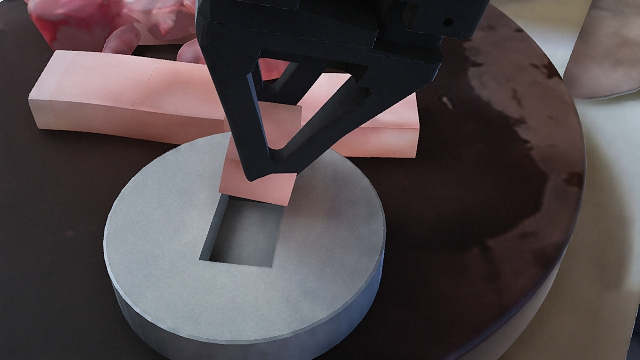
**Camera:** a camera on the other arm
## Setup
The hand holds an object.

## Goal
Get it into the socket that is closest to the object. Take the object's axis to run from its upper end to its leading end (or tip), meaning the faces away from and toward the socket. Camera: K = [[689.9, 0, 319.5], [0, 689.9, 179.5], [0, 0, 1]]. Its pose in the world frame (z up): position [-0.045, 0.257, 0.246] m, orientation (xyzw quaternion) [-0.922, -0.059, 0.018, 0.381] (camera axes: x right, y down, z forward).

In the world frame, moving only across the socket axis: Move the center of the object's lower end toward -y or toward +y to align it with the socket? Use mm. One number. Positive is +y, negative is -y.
-21.1
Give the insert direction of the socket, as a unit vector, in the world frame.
[0.00, 0.00, -1.00]
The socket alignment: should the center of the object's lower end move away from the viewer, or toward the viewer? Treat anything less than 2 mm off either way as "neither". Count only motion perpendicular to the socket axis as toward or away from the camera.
toward
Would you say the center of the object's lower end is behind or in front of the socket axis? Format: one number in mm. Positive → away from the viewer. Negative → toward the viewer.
20.2
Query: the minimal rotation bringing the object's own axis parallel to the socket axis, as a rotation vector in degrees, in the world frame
[3, -13, 0]
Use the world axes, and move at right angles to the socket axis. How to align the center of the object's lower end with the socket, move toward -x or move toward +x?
-x
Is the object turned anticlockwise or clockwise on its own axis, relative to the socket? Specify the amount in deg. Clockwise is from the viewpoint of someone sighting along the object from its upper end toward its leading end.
anticlockwise, 4.2°
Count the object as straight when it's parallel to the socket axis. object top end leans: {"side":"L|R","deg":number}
{"side":"R","deg":13.0}
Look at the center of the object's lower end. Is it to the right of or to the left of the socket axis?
right
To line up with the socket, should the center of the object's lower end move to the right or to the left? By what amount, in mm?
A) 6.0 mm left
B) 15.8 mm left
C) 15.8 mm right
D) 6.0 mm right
A
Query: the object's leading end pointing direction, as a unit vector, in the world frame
[-0.22, -0.04, -0.97]
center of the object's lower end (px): (258, 166)
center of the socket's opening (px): (246, 221)
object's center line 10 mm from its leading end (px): (262, 146)
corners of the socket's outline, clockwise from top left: (224, 179), (289, 185), (271, 268), (198, 260)
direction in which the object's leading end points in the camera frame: [-0.24, 0.70, 0.68]
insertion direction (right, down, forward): [-0.01, 0.71, 0.71]
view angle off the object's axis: 47.1°
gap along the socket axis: 7.6 mm
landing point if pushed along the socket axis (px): (259, 180)
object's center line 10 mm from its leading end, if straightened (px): (256, 146)
